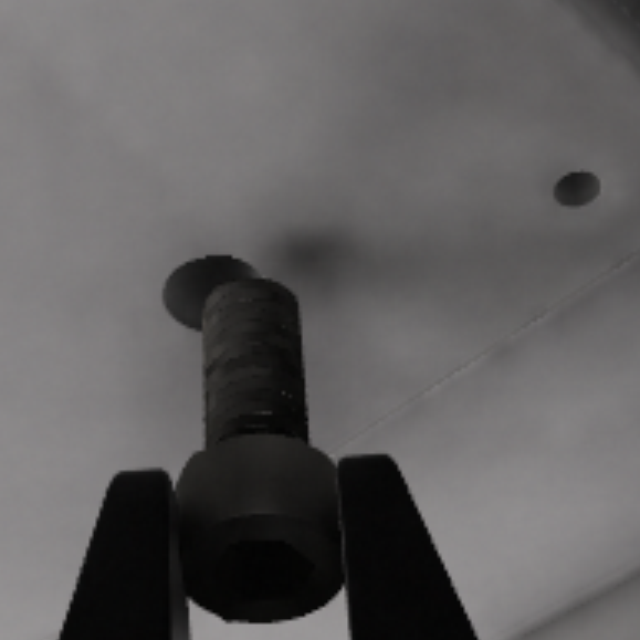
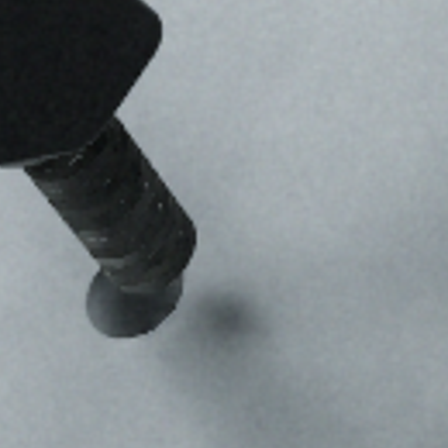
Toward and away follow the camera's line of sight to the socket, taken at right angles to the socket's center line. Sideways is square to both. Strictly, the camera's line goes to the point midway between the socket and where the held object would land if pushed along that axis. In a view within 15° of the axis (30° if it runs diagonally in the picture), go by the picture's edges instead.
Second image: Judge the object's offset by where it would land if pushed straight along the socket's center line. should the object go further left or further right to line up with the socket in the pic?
further left
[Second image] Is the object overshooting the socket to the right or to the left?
right
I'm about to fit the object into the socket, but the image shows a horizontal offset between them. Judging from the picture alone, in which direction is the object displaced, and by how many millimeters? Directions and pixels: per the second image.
Right, 3.2 mm.
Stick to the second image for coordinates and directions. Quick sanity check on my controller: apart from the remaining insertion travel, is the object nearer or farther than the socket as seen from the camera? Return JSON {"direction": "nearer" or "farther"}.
{"direction": "nearer"}
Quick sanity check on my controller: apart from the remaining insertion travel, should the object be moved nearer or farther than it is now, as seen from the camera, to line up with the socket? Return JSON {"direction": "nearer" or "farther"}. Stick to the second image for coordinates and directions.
{"direction": "farther"}
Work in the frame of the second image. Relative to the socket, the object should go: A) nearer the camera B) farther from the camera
B
